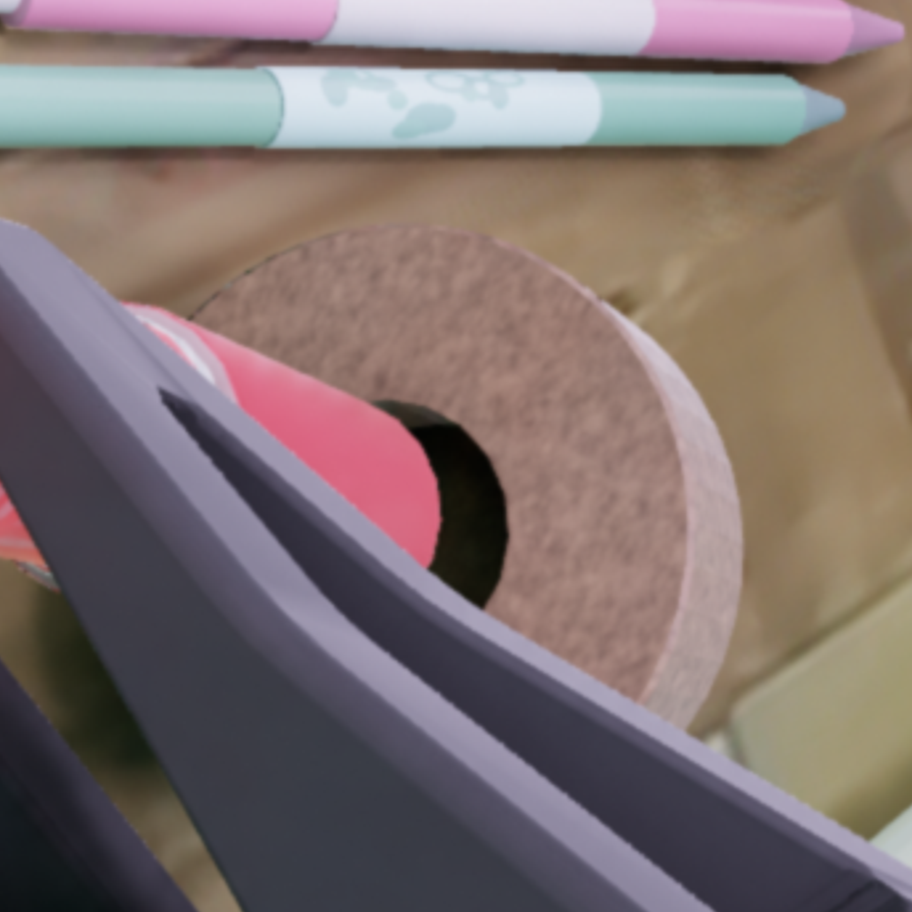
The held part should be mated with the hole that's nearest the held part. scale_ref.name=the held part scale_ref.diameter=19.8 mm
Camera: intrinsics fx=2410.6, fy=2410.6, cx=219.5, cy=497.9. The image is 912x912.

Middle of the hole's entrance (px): (378, 533)
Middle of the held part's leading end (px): (328, 517)
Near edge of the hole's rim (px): (503, 571)
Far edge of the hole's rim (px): (258, 497)
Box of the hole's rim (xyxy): [253, 401, 507, 668]
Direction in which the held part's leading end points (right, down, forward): [0.38, 0.11, 0.92]
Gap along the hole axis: 22 mm
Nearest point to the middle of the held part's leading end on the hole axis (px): (288, 506)
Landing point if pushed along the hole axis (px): (415, 544)
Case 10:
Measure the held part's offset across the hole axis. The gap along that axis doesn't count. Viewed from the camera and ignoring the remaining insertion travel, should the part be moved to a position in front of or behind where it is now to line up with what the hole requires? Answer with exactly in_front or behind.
behind
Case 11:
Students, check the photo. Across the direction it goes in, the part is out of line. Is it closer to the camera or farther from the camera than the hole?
Closer
